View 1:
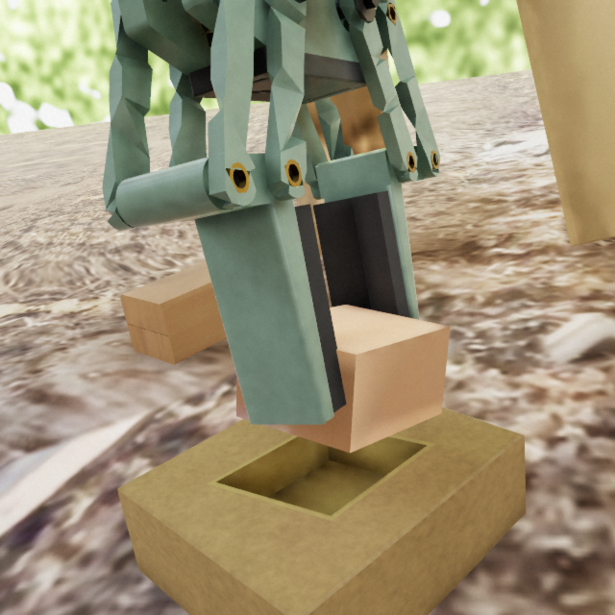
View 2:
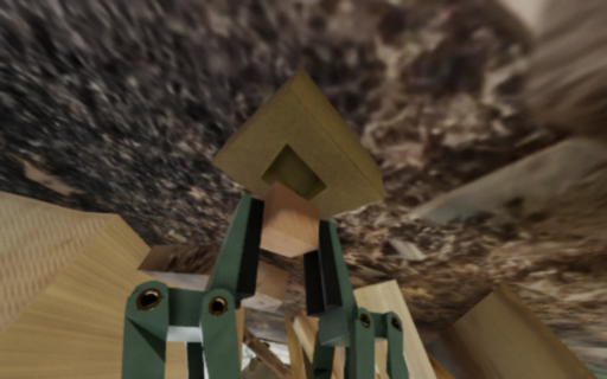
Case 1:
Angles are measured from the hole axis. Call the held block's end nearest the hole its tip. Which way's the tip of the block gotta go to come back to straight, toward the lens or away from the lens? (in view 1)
Away
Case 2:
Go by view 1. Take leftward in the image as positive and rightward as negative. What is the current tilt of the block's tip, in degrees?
10°
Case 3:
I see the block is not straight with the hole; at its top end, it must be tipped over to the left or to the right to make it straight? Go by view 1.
It must be tipped to the left.
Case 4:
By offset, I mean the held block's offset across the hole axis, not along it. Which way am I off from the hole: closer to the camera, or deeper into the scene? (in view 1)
Closer to the camera.
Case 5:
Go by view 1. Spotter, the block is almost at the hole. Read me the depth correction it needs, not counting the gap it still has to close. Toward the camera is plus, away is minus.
-1.5 mm
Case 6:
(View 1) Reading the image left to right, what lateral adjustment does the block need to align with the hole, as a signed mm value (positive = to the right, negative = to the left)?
-7.0 mm
